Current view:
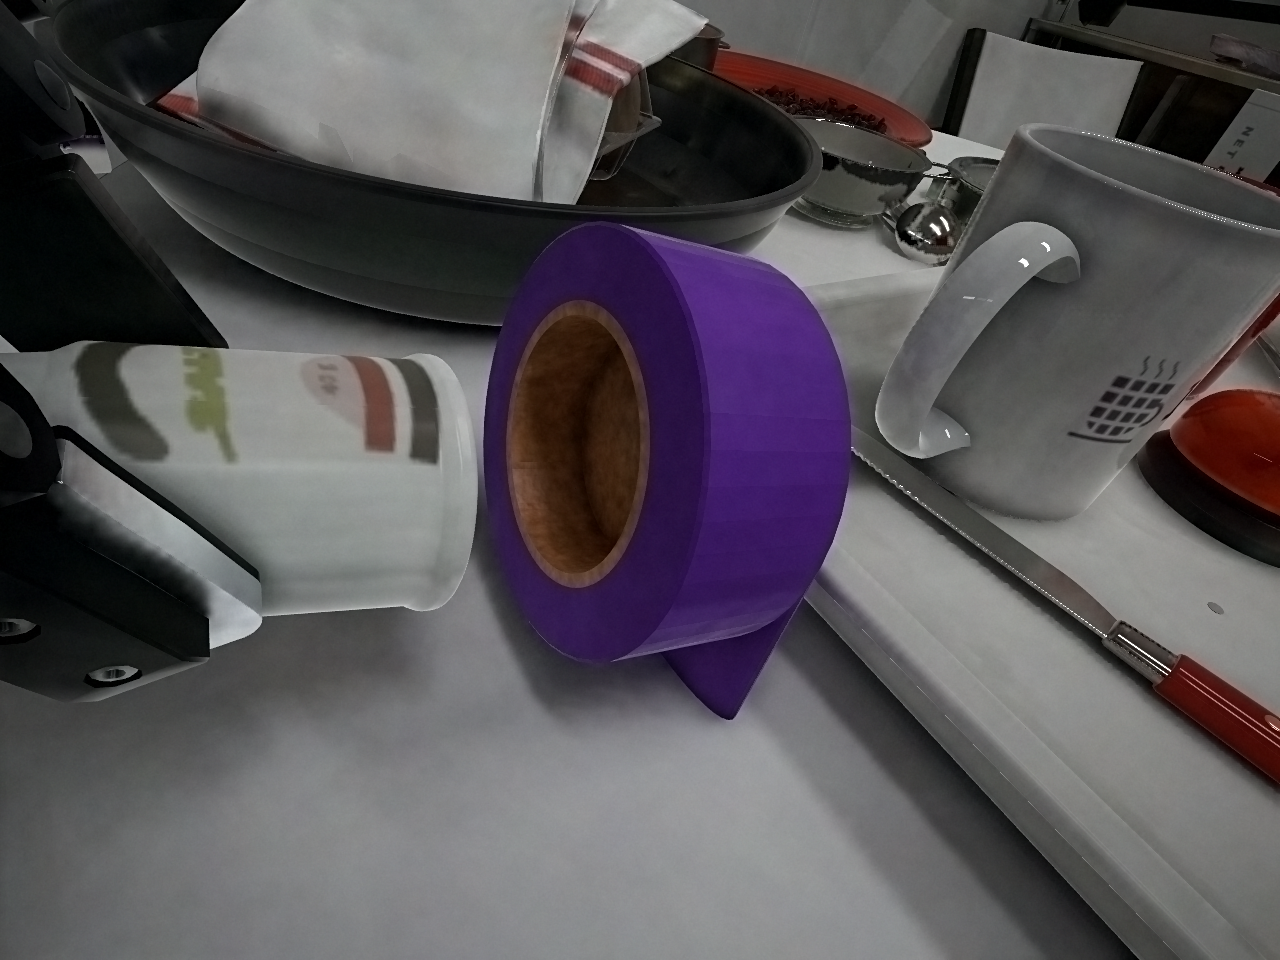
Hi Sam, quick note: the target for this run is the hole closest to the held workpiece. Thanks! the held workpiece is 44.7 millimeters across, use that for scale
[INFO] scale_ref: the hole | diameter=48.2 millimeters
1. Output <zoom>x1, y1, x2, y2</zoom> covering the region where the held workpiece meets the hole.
<zoom>140, 230, 810, 900</zoom>
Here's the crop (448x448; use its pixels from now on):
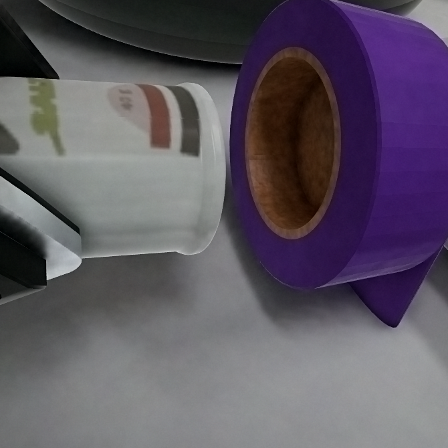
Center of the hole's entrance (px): (284, 143)
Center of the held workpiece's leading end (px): (193, 168)
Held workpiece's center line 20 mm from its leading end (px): (111, 169)
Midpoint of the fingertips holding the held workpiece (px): (37, 180)
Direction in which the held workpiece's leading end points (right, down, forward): [0.80, -0.01, 0.60]
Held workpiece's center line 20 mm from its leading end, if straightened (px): (110, 169)
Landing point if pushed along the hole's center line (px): (272, 167)

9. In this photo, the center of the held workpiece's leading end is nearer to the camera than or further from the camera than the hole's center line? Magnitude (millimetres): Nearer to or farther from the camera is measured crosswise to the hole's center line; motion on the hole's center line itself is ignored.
7 mm further
